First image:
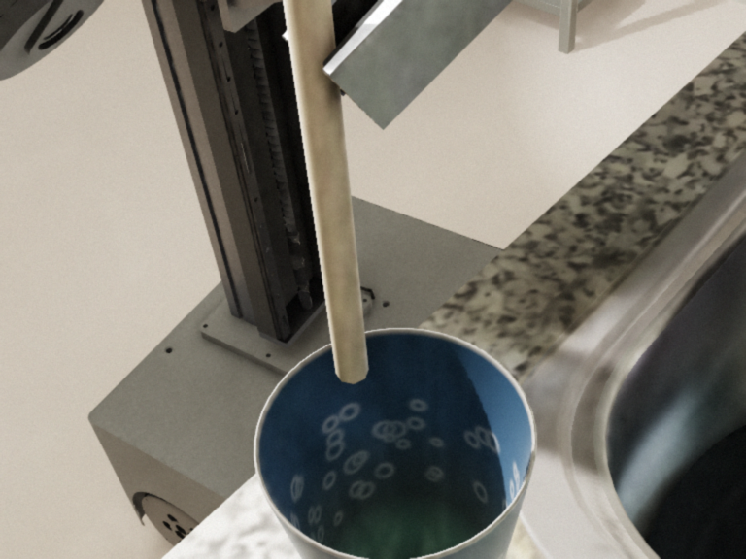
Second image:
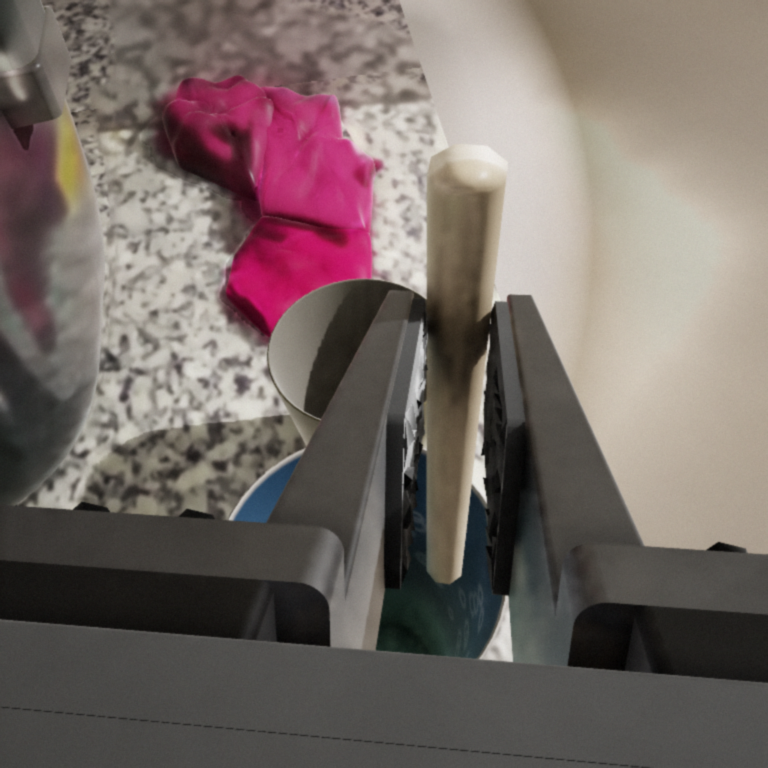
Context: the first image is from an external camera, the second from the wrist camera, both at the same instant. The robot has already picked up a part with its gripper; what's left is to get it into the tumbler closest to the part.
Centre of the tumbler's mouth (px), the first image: (393, 433)
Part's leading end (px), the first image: (352, 371)
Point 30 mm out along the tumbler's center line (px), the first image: (386, 374)
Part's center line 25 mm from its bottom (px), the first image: (346, 320)
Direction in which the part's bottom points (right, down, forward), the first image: [0.06, 0.70, 0.71]
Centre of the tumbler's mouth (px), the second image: (359, 563)
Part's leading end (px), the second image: (444, 566)
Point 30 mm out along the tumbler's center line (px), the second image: (353, 522)
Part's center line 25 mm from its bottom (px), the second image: (446, 533)
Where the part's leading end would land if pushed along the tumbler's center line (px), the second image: (444, 572)
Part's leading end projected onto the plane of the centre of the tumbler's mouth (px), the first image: (353, 381)
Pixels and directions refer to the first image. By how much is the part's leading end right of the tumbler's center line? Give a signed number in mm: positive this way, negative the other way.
-10.6
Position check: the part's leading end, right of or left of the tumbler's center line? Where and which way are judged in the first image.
Left
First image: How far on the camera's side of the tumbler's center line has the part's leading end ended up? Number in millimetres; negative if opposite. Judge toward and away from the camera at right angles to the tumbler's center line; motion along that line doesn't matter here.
-23.3
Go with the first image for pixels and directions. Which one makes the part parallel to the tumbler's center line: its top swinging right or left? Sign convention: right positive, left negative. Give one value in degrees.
-1
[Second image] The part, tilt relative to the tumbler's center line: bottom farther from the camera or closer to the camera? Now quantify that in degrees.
1° farther
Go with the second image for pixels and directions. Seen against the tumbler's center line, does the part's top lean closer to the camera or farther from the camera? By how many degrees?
1° closer
